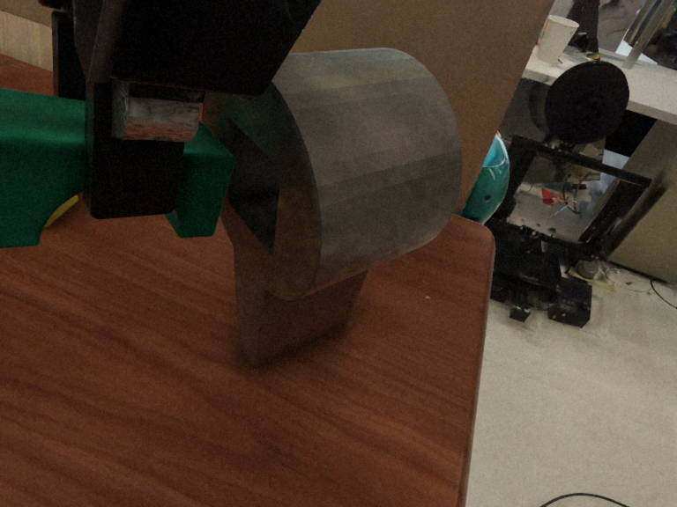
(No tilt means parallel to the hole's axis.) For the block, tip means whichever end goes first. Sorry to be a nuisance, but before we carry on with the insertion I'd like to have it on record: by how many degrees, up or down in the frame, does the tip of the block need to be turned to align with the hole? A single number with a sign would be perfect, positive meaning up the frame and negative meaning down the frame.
+13°

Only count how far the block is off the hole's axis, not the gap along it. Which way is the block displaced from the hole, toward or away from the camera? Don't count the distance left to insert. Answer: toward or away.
away

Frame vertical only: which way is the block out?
Toward the top

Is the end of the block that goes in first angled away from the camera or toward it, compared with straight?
away
